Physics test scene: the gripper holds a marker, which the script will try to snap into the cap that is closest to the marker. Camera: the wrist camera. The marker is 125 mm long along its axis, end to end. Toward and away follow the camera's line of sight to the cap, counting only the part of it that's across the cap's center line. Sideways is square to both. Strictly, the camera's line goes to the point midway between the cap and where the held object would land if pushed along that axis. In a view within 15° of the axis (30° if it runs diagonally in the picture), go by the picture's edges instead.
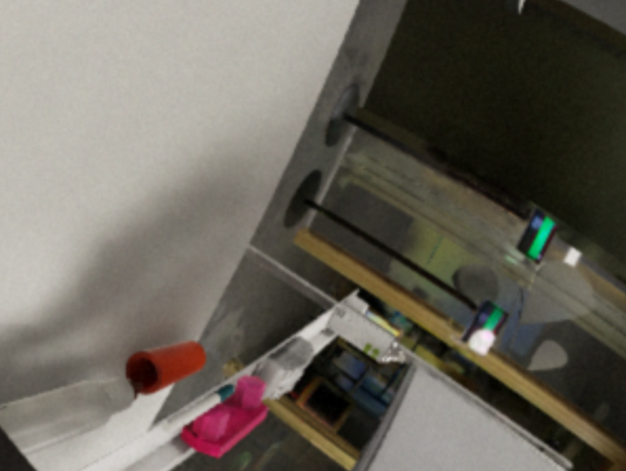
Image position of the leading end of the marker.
(142, 385)

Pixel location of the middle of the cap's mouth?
(142, 373)

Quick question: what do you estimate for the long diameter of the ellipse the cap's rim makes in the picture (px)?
33

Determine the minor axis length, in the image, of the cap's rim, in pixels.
27

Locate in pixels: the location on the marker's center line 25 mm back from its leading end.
(96, 402)

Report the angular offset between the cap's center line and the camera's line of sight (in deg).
36.6

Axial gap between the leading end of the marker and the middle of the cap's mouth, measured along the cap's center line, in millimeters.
8.2 mm

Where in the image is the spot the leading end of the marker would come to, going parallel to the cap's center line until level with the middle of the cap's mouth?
(155, 380)

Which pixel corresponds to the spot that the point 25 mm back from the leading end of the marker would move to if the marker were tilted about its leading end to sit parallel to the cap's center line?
(96, 401)

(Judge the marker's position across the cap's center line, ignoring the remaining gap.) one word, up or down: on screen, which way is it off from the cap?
down

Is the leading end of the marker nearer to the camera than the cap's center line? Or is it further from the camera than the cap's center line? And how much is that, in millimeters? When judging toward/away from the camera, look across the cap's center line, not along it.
4.3 mm nearer

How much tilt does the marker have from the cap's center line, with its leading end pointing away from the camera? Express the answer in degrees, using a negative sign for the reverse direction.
-0.6
